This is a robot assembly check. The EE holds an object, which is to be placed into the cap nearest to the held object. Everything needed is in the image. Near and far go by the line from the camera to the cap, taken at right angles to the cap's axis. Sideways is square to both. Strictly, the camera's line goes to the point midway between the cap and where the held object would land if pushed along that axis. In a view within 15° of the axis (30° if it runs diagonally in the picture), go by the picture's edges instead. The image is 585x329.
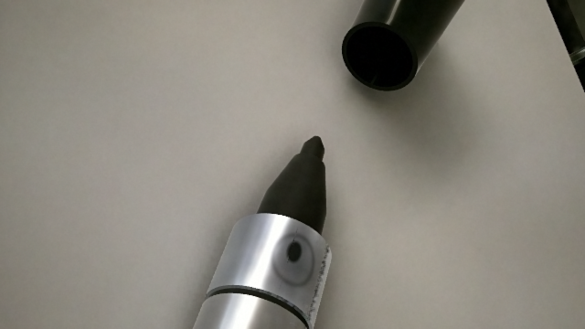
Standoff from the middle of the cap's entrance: 22.9 mm
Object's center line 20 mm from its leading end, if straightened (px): (264, 217)
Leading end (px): (317, 137)
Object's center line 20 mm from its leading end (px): (287, 226)
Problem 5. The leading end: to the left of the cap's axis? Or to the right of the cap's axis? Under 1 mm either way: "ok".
Left
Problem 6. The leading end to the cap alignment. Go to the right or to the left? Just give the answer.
Right
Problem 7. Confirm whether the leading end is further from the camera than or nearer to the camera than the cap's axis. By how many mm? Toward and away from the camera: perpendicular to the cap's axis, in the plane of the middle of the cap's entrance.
3.8 mm further
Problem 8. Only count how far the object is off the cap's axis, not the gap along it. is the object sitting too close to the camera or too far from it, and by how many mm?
too far from the camera, 3.8 mm
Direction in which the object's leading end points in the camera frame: [0.25, -0.71, 0.65]
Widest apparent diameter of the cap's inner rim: 70 px
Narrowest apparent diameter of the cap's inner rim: 56 px
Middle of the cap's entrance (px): (378, 57)
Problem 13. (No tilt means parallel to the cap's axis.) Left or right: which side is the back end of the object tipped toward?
Right
